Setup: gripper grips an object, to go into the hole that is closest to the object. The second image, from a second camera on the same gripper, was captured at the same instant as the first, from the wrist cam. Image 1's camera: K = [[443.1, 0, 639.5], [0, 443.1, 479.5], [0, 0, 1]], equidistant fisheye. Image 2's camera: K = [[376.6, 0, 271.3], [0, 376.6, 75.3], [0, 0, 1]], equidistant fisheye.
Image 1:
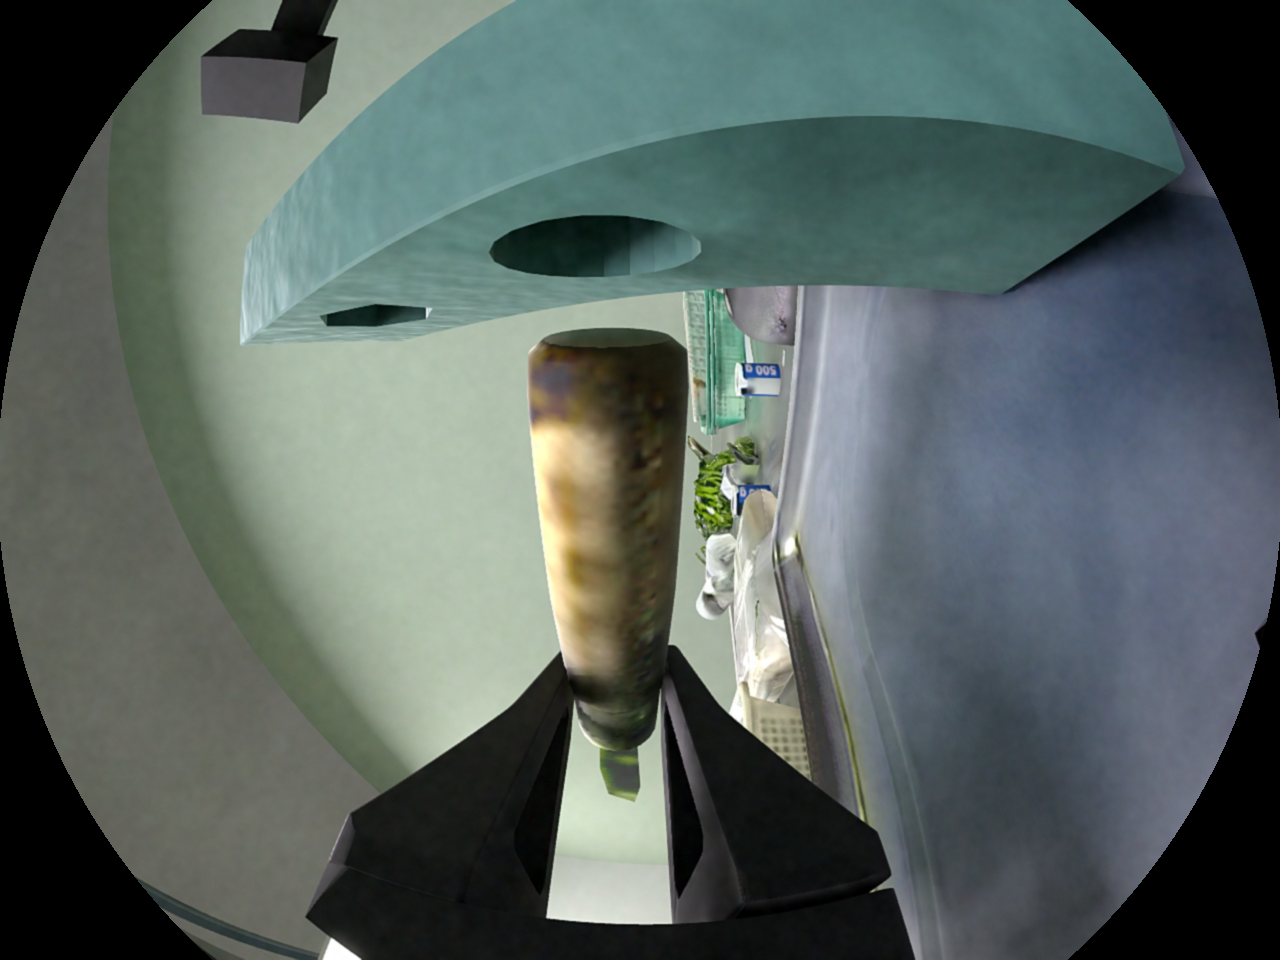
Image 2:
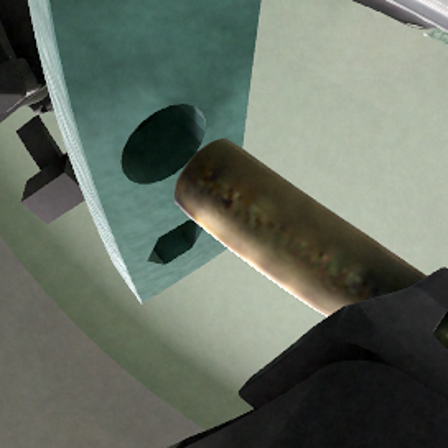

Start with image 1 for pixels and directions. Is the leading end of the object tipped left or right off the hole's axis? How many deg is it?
0°

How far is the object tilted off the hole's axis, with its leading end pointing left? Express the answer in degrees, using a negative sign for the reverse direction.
0

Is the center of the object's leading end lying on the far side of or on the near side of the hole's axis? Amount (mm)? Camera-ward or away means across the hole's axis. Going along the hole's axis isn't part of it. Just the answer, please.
Far side, 2.6 mm

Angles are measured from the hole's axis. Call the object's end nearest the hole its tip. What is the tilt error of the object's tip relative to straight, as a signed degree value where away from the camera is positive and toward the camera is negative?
-15°
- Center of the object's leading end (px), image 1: x=607, y=336
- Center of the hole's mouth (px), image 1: x=595, y=252
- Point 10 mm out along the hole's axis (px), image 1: x=596, y=315
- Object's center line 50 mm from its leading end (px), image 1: x=612, y=587
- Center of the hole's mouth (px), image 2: x=165, y=146
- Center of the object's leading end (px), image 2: x=197, y=167
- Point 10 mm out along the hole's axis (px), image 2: x=183, y=166
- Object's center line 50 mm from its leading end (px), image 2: x=336, y=268
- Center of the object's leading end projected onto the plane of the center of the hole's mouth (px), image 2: x=173, y=142
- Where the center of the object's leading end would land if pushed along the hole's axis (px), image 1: x=606, y=257

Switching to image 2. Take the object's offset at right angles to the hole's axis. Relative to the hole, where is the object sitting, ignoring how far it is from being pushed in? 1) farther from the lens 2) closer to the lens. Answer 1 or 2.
1
